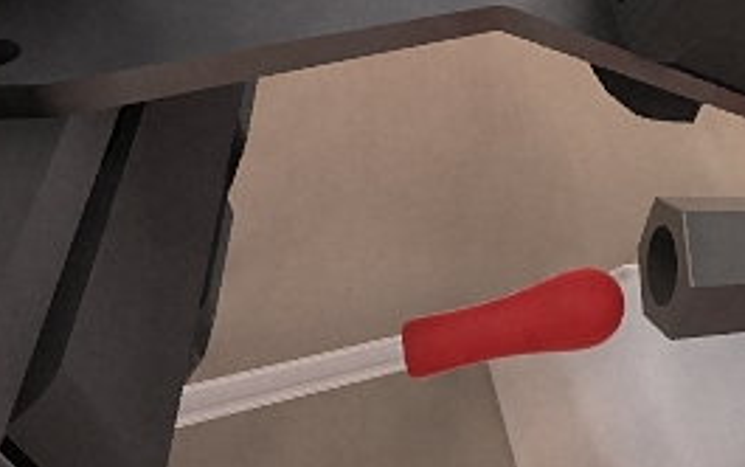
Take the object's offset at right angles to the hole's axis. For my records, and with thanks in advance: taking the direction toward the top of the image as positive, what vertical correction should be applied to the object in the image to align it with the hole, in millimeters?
+6 mm

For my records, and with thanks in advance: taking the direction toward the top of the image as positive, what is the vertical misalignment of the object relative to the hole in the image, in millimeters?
-6 mm

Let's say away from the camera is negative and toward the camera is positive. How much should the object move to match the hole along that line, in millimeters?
+3 mm

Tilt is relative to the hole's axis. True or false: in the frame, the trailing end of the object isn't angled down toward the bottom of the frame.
False

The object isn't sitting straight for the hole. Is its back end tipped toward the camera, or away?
Away

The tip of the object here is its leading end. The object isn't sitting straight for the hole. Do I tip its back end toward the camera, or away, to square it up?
Toward
